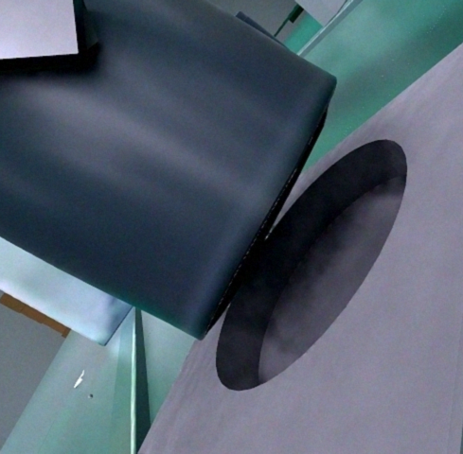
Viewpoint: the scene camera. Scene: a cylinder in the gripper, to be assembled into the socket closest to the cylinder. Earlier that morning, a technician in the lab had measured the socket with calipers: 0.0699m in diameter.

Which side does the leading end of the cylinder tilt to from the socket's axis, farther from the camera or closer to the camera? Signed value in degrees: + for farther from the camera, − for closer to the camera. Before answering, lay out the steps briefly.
If it were straight, the cylinder would be seen about 76° from end-on
It's seen about 91° from end-on
Its back end leans 91 - 76 = 15° farther from the camera, so its leading end points closer to the camera
Answer: -15

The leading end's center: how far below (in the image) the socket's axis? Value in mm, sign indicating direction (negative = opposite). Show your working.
Leading end at x=278, y=215, socket at x=299, y=254
Gap along the axis ≈ 9.7 mm
Pushed straight in, it lands at x=308, y=236
Its miss has a component of 19.3 px up in the image
Scale that way ≈ 4.01 px/mm
Offset = 19.3 / 4.01 = 4.8 mm
Answer: -4.8

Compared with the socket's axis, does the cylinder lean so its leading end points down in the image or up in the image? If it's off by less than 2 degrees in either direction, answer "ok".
Up

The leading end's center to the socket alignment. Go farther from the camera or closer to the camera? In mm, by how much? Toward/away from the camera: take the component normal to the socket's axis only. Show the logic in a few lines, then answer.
Leading end at x=278, y=215, socket at x=299, y=254
Gap along the axis ≈ 9.7 mm
Pushed straight in, it lands at x=308, y=236
Its miss has a component of 2.8 px farther from the camera
Scale that way ≈ 1.32 px/mm
Offset = 2.8 / 1.32 = 2.1 mm
Answer: Closer, 2.1 mm

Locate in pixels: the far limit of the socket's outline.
x=271, y=231

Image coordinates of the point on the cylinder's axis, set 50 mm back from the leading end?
x=97, y=115

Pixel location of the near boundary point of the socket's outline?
x=352, y=297

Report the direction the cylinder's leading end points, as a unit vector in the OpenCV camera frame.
[0.88, 0.48, 0.03]

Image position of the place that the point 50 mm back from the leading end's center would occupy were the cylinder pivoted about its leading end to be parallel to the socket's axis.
x=93, y=81
